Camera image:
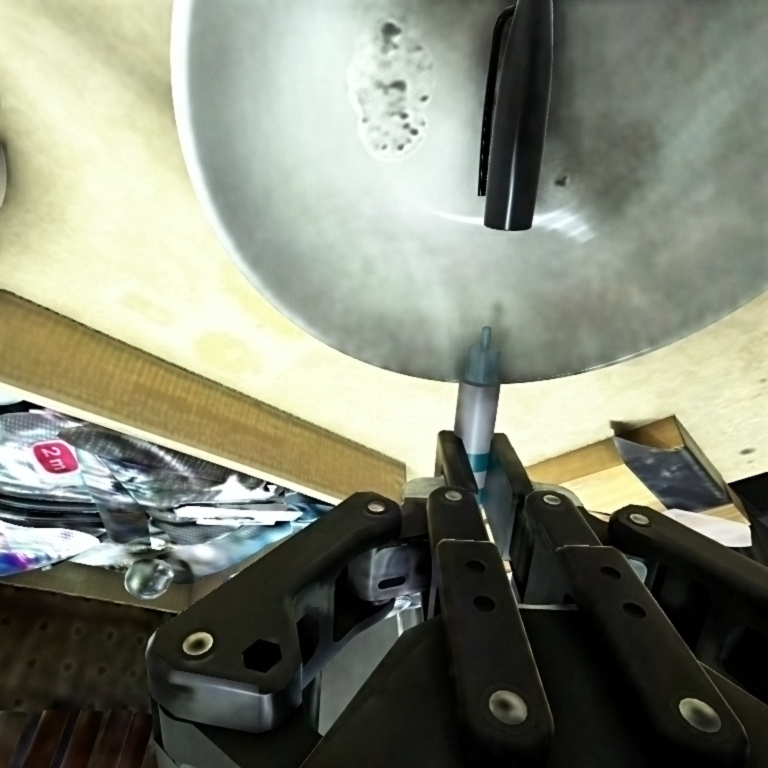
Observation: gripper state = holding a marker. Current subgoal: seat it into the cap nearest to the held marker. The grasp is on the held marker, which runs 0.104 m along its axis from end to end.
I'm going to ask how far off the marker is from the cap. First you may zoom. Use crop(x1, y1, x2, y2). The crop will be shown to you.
crop(370, 150, 690, 470)
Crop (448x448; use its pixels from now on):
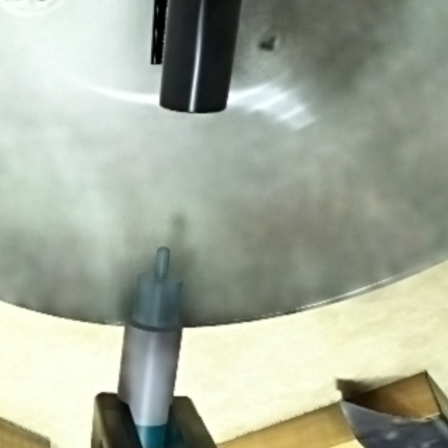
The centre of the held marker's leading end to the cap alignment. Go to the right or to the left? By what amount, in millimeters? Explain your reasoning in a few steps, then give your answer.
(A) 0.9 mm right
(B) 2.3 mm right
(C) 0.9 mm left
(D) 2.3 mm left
Leading end at [163, 246], cap at [192, 107]
Gap along the axis ≈ 28.3 mm
Pushed straight in, it lands at [179, 104]
Its miss has a component of 12.8 px to the left
Scale that way ≈ 5.46 px/mm
Offset = 12.8 / 5.46 = 2.3 mm
Answer: B
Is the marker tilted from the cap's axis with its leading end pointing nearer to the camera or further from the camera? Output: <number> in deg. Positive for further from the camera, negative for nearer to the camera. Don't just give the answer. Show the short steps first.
Leading end at [163, 246]
30 mm back along its center line: [147, 380]
If it were straight, that would be at [150, 372]
The difference has a component of 10.2 px nearer to the camera
At about 2.27 px/mm, that's 10.2 / 2.27 = 4.5 mm
Its rear end leans asin(4.5 / 30) = 9° that way, so its leading end points further from the camera
Answer: 9
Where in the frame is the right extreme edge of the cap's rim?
[222, 108]
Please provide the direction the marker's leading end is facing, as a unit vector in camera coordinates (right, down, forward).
[0.06, -0.95, -0.32]
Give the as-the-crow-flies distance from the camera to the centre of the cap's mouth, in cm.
14.5 cm
